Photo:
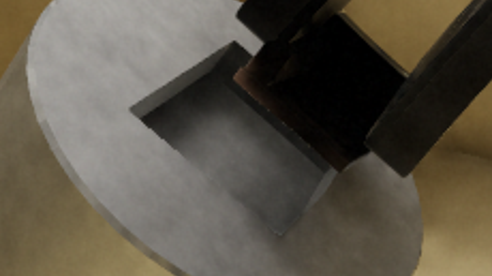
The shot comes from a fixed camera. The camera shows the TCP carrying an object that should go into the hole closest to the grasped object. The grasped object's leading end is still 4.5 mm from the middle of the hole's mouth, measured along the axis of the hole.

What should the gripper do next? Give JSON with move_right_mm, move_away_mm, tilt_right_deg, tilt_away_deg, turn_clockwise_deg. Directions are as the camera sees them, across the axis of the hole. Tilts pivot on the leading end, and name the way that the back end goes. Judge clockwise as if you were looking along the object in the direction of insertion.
{"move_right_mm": -3.8, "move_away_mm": -4.9, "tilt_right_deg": 1, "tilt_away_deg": -12, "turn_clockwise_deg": -5}

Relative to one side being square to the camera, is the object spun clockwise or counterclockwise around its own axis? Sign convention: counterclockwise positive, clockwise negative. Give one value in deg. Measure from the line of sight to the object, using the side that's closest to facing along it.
-7

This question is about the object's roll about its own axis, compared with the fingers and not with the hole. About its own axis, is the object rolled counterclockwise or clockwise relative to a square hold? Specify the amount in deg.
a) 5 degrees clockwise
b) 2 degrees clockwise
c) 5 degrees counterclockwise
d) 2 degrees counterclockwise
a
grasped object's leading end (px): (314,114)
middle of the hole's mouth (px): (257,132)
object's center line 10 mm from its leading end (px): (363,57)
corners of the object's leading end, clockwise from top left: (230,78), (290,59), (382,142), (342,178)
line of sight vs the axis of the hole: 55 degrees
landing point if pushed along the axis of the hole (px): (294,135)
